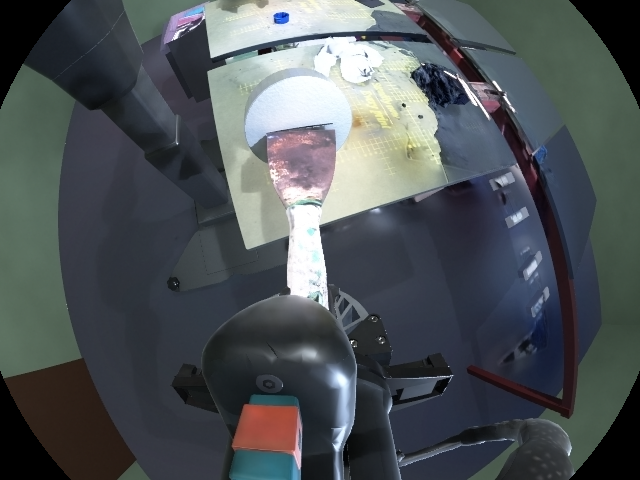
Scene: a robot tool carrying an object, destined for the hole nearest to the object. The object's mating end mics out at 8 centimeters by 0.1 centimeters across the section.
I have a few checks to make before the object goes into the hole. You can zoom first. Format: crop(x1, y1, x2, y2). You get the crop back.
crop(210, 70, 480, 340)
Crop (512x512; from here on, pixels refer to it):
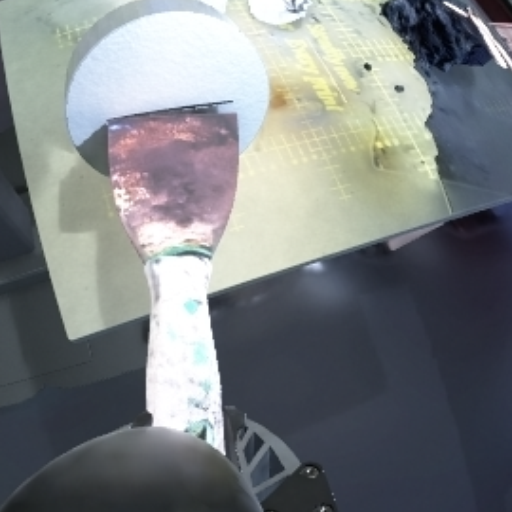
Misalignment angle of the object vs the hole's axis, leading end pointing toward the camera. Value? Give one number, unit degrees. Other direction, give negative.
9
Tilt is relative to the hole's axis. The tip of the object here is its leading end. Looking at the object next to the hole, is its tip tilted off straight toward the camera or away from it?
Its tip is tilted off toward the camera.
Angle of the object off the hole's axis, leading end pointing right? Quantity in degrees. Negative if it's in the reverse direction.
12
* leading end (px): (172, 115)
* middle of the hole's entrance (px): (170, 109)
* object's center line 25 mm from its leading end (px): (173, 143)
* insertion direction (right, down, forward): [-0.24, -0.82, 0.52]
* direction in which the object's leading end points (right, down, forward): [-0.07, -0.93, 0.35]
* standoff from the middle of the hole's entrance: 7.0 mm
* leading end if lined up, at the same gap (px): (172, 114)
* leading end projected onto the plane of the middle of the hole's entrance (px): (170, 109)
